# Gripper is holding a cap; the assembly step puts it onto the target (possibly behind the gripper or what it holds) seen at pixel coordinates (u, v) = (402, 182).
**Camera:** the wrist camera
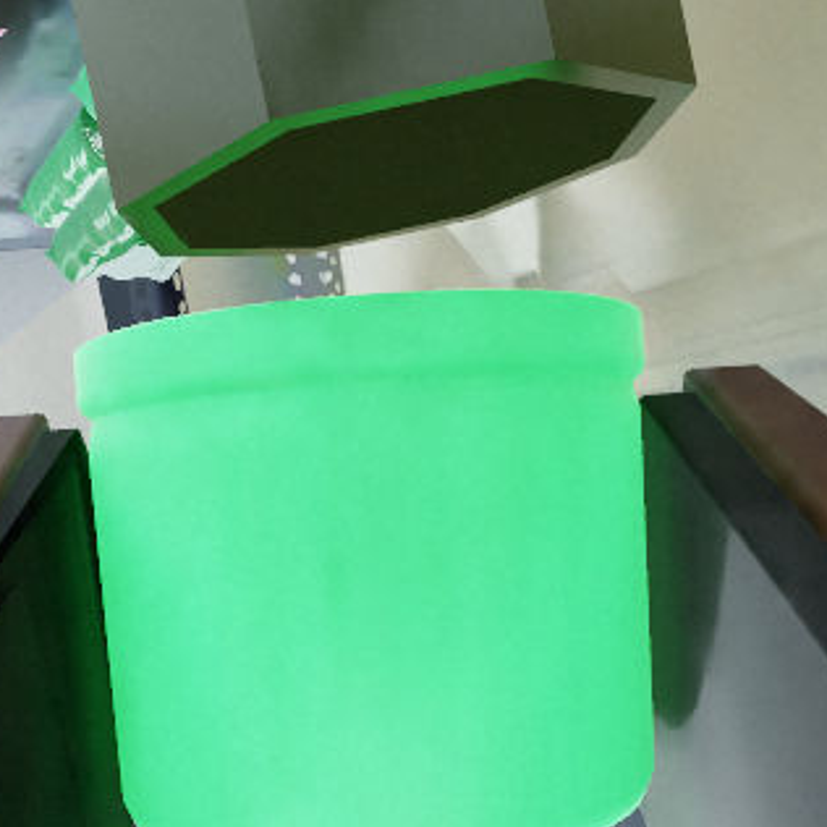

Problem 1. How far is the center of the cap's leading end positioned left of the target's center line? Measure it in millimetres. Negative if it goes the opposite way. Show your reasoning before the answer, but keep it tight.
Leading end at (356, 339), target at (402, 182)
Gap along the axis ≈ 4.9 mm
Pushed straight on, it lands at (337, 251)
Its miss has a component of 76.4 px left
Scale that way ≈ 20.45 px/mm
Offset = 76.4 / 20.45 = 3.7 mm
So: 3.7
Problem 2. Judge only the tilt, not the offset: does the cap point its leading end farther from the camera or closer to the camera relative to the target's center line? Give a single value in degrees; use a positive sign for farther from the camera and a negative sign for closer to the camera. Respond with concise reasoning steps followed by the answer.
If it were straight, the cap would be seen about 84° from end-on
It's seen about 83° from end-on
Its back end leans 84 - 83 = 1° closer to the camera, so its leading end points farther from the camera
So: 1
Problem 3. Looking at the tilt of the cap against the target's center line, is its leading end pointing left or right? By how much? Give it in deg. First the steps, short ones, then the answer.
Leading end at (356, 339)
20 mm back along its center line: (381, 701)
If it were straight, that would be at (429, 694)
The difference has a component of 48.4 px left
At about 18.07 px/mm, that's 48.4 / 18.07 = 2.7 mm
Its back end leans asin(2.7 / 20) = 8° that way, so its leading end points right
So: right, 8°
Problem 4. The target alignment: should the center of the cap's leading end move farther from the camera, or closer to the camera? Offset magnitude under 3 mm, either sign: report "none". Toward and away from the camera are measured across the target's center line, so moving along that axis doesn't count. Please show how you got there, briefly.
Leading end at (356, 339), target at (402, 182)
Gap along the axis ≈ 4.9 mm
Pushed straight on, it lands at (337, 251)
Its miss has a component of 52.1 px farther from the camera
Scale that way ≈ 4.3 px/mm
Offset = 52.1 / 4.3 = 12.1 mm
So: closer
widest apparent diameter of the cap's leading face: 570 px
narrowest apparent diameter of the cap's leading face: 75 px
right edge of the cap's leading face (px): (636, 316)
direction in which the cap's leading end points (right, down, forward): [-0.07, -1.00, -0.02]
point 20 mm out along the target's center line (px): (494, 631)
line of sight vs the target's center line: 77°
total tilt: 8°
